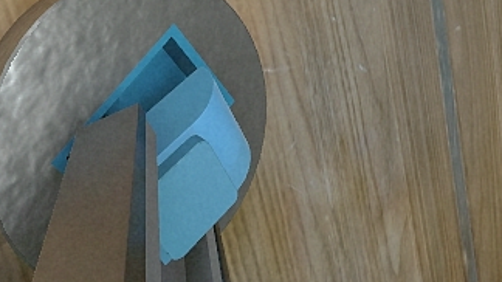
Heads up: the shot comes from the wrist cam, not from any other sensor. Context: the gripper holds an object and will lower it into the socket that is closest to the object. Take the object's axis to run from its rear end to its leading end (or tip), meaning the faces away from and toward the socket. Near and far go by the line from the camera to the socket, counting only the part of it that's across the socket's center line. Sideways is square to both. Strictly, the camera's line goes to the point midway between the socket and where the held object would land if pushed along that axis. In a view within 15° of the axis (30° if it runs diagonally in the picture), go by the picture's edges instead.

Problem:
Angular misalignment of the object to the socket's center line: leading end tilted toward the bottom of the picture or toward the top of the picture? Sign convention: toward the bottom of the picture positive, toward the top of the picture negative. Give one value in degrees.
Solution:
-9
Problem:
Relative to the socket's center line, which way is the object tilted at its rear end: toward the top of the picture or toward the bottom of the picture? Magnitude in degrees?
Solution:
9° down
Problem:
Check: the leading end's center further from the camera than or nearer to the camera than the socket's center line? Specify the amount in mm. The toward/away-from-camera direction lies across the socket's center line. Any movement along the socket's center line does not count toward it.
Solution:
3.0 mm further
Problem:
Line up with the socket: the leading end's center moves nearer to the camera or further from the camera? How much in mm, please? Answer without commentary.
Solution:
3.0 mm nearer
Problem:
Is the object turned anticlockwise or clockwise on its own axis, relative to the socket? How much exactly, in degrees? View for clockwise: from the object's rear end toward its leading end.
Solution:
7° clockwise
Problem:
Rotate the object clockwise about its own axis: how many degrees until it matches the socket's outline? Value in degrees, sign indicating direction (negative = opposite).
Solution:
-7
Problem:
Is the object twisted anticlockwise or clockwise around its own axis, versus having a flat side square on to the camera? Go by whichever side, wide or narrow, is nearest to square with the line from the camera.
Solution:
clockwise
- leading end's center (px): (169, 144)
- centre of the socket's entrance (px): (155, 127)
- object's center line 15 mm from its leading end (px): (194, 166)
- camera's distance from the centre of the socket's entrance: 14.2 cm
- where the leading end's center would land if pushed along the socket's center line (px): (158, 138)
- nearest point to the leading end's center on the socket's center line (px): (166, 132)
